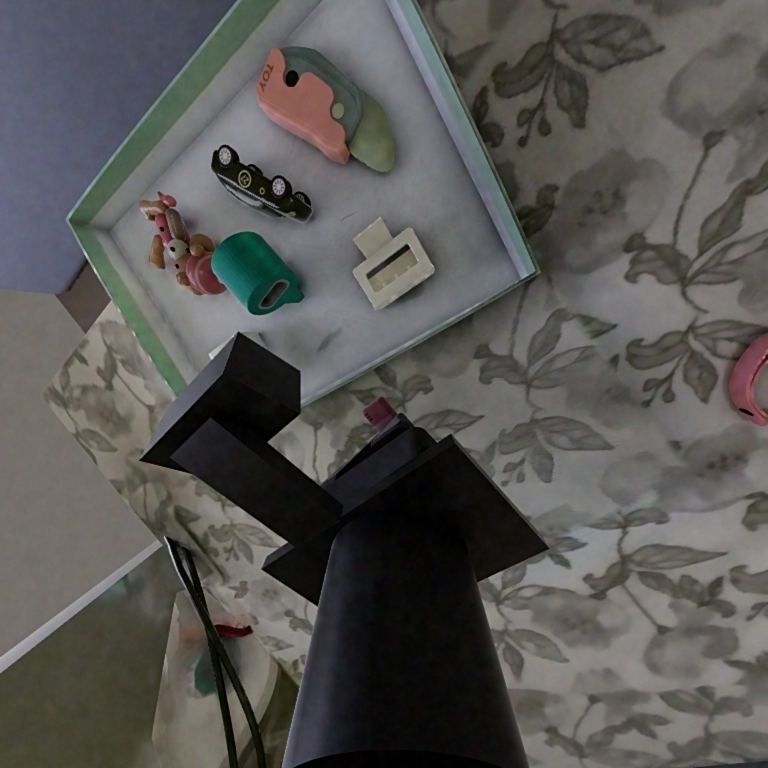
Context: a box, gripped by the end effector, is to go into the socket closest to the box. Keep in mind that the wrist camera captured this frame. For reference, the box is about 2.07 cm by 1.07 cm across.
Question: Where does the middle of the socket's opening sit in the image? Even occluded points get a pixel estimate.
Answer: (274,294)
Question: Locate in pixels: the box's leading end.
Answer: (371,403)
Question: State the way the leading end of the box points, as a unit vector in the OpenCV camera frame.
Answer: [-0.65, -0.75, -0.11]
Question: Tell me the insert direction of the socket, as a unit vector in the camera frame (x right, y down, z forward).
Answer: [-0.67, -0.75, -0.02]
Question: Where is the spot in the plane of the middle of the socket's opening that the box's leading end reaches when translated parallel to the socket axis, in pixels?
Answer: (279,300)
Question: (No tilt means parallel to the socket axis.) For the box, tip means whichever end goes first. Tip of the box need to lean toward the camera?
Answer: No
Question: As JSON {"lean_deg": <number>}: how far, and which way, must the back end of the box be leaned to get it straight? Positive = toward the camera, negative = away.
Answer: {"lean_deg": 5}
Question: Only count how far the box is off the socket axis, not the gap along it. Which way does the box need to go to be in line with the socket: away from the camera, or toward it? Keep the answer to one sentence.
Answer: It needs to go toward the camera.
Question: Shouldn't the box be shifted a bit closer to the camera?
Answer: Yes
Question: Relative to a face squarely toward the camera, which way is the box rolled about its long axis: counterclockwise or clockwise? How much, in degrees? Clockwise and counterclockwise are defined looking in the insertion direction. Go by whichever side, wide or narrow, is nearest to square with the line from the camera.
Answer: counterclockwise, 22°
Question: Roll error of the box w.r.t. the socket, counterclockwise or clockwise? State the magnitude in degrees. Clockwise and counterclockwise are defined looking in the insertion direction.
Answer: clockwise, 1°
